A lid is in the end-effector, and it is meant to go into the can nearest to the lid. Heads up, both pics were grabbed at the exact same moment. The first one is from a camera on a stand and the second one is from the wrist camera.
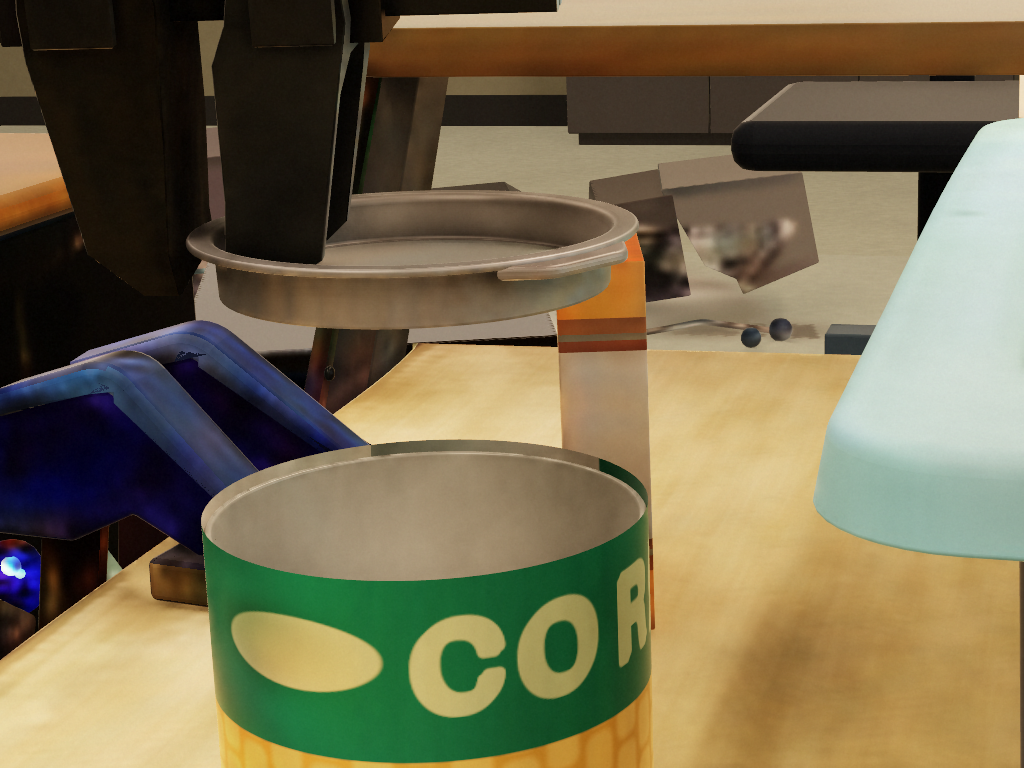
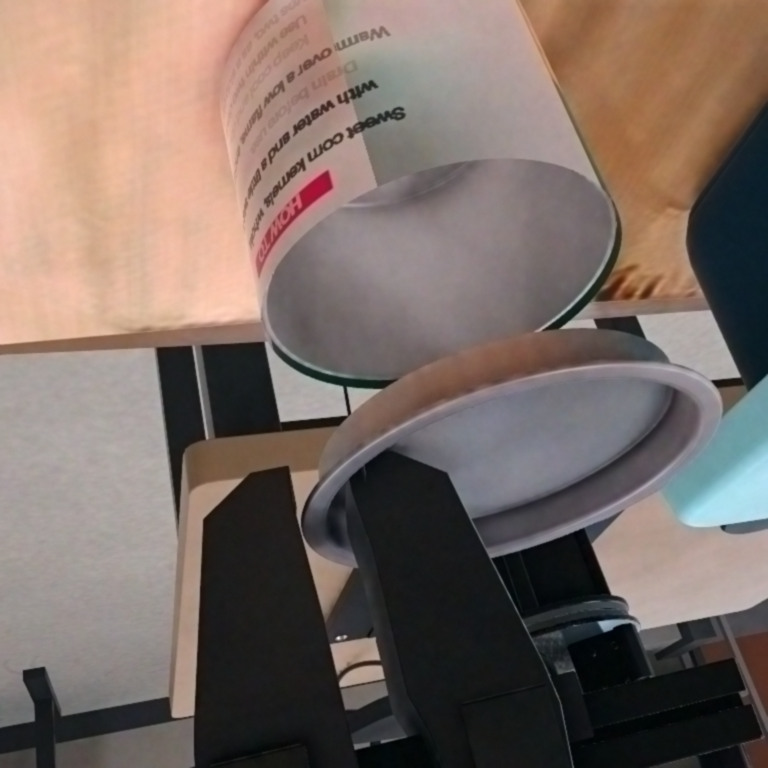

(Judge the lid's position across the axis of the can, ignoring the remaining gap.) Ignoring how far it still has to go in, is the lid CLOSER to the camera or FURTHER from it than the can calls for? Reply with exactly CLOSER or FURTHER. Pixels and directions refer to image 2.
CLOSER
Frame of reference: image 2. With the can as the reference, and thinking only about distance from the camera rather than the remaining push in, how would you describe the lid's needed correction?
Further from the camera
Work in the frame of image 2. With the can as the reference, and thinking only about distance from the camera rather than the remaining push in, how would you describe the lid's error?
Closer to the camera than the target
